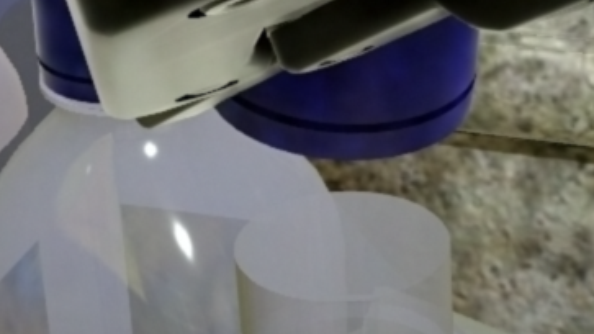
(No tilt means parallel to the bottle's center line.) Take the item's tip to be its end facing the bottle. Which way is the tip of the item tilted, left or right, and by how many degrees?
Left, 5.7 degrees

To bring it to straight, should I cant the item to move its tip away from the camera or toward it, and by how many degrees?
Tip toward the camera, 6.4°
